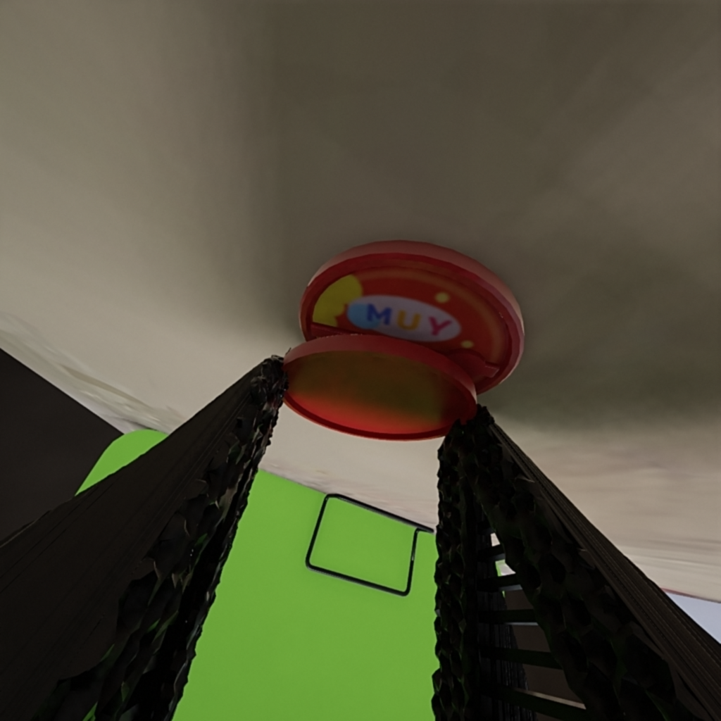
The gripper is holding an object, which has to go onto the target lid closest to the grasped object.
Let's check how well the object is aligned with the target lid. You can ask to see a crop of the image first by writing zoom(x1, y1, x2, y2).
zoom(210, 100, 630, 520)
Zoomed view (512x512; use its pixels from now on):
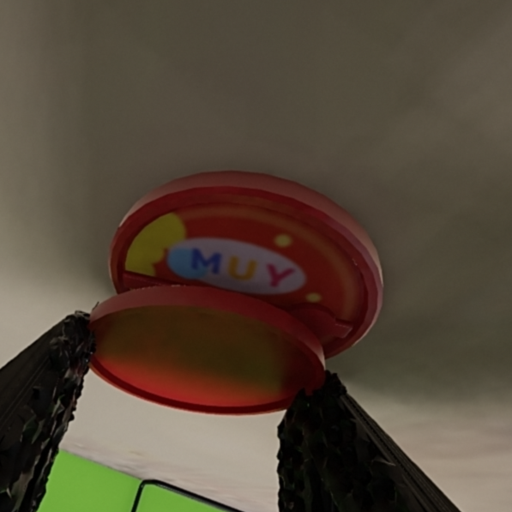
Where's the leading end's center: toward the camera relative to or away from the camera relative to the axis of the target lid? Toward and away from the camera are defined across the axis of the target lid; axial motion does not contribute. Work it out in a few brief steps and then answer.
Leading end at (199, 356), target lid at (230, 306)
Gap along the axis ≈ 5.3 mm
Pushed straight on, it lands at (204, 336)
Its miss has a component of 35.5 px away from the camera
Scale that way ≈ 2.65 px/mm
Offset = 35.5 / 2.65 = 13.4 mm
Answer: away
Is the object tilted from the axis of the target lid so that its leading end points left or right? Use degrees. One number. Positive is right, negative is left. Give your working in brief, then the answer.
Leading end at (199, 356)
10 mm back along its center line: (192, 401)
If it were straight, that would be at (187, 399)
The difference has a component of 5.5 px right
At about 5.0 px/mm, that's 5.5 / 5.0 = 1.1 mm
Its rear end leans asin(1.1 / 10) = 6° that way, so its leading end points left
Answer: -6
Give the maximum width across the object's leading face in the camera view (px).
240
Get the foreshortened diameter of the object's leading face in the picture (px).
113
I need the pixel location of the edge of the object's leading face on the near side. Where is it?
(214, 285)
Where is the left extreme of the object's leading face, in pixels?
(87, 338)
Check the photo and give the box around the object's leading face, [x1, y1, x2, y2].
[85, 282, 322, 399]
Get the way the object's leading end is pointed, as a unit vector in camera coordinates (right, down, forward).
[0.15, -0.83, 0.54]
